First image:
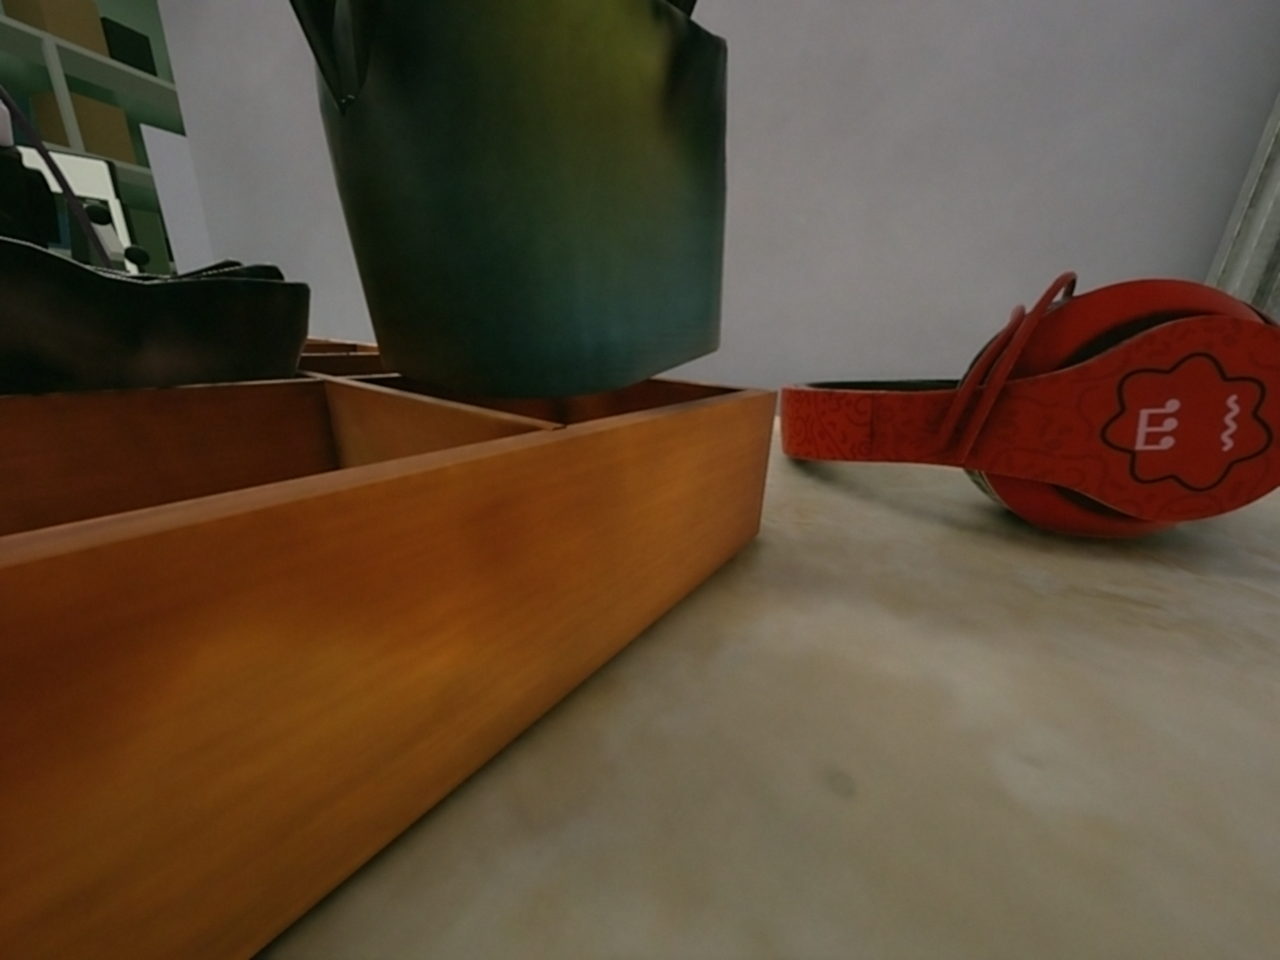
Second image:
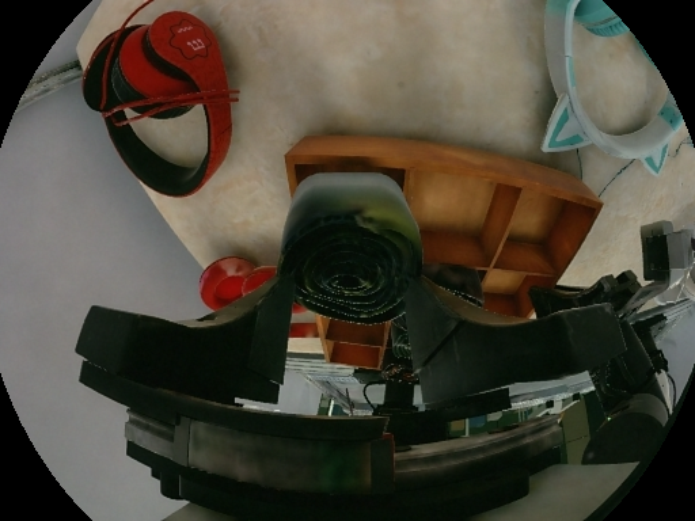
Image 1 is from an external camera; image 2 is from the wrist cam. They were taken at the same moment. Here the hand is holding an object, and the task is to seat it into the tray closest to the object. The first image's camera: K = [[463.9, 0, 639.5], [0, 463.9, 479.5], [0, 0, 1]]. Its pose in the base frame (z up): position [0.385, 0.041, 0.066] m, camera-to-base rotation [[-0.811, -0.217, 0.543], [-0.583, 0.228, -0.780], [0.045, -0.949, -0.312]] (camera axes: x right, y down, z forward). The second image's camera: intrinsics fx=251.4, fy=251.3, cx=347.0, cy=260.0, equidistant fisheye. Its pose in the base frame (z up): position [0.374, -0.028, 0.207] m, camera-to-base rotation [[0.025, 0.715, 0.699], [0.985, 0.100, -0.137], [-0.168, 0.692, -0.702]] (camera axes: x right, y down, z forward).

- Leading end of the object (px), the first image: (559, 352)
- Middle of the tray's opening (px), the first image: (558, 385)
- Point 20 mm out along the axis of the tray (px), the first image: (557, 310)
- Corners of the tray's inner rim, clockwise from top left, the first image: (338, 379), (558, 367), (749, 390), (558, 427)
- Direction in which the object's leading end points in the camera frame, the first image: [0.02, 0.89, 0.45]
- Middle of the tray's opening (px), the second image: (351, 214)
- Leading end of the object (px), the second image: (348, 221)
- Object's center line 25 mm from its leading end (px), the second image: (348, 242)
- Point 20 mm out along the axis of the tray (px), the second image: (346, 230)
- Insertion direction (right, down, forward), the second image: [0.17, -0.69, 0.70]
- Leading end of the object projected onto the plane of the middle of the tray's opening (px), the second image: (350, 214)
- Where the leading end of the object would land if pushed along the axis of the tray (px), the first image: (559, 384)
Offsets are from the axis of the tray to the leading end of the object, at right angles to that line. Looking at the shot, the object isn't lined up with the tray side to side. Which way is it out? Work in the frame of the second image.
Left
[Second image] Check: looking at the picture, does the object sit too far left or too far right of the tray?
Too far left
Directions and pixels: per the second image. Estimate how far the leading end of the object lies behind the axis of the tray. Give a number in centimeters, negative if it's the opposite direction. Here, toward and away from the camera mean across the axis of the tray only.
+0.05
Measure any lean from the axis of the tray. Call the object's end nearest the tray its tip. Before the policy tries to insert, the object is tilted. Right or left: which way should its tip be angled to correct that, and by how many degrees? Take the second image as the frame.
Right, 8.4 degrees
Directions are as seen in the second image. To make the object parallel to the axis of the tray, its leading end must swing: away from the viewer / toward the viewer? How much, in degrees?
3.9° toward
